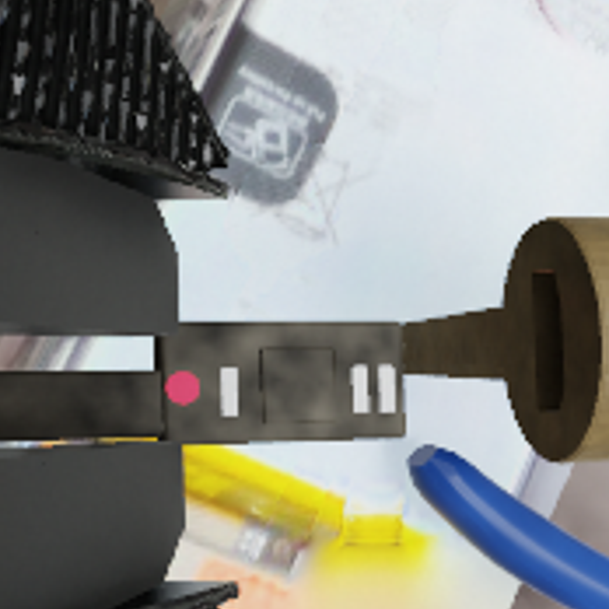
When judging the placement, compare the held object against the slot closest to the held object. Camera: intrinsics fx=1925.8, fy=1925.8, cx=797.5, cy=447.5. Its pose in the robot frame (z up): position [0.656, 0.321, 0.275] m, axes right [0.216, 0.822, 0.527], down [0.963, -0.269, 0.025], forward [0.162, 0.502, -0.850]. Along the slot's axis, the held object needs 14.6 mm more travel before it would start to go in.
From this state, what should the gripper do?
Twist the held object 2° clockwise, as seen from its tail end. Shift the held object 4 mm toward the top of the picture and 8 mm nearer to the camera. Then push it straight in.

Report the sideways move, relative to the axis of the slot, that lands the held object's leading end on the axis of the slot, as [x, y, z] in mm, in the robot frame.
[-3.6, 0.8, 7.6]

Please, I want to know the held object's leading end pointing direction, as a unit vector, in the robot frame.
[0.24, 0.97, 0.01]

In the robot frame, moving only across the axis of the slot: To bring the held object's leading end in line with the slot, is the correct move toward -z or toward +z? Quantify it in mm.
+z, 8 mm

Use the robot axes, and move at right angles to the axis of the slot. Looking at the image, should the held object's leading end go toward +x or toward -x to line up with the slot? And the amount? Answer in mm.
-x, 4 mm
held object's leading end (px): (399, 380)
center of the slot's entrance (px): (548, 341)
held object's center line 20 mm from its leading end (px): (216, 383)
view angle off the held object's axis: 71°
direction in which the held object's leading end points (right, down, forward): [0.86, -0.03, 0.52]
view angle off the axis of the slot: 66°
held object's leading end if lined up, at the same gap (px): (423, 344)
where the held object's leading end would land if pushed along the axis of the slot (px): (522, 375)
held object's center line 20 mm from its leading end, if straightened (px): (217, 387)
